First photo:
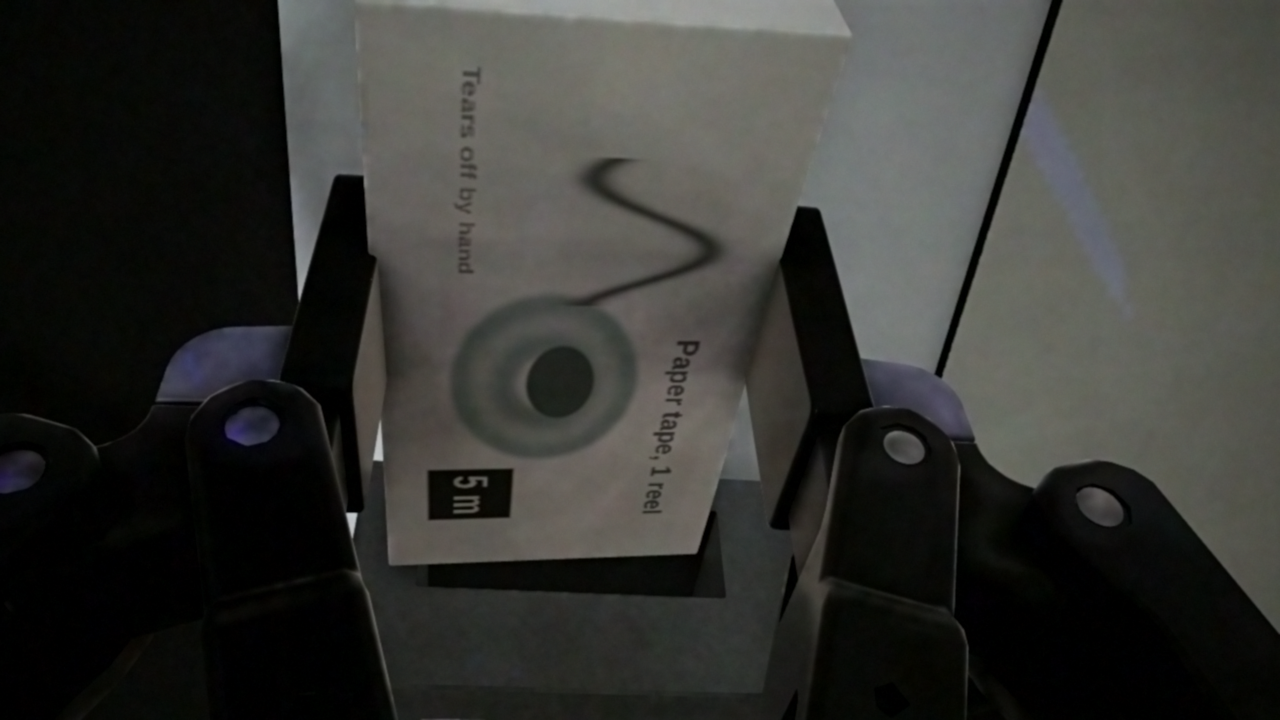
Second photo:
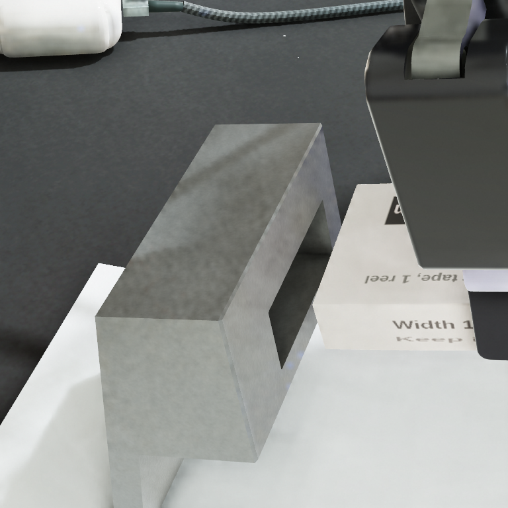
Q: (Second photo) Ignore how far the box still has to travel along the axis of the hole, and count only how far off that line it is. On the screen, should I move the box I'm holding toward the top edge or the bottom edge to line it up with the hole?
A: bottom

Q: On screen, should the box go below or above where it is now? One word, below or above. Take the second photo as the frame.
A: below

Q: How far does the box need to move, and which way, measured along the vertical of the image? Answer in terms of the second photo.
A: 5 mm toward the bottom

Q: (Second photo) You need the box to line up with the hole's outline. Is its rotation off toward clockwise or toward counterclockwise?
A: It's off toward counterclockwise.

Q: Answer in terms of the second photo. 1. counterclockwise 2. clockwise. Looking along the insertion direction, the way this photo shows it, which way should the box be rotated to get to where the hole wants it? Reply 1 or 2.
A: 2

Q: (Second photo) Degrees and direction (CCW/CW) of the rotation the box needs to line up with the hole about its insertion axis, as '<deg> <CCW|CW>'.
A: 5.7 CW

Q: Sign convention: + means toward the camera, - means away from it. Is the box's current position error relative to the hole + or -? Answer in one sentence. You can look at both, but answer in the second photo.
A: The error is -.

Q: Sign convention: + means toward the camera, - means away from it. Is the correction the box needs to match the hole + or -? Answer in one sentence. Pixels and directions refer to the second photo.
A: The correction is +.

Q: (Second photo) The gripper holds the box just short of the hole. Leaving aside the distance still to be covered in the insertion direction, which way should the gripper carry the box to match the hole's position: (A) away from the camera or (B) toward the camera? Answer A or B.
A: B
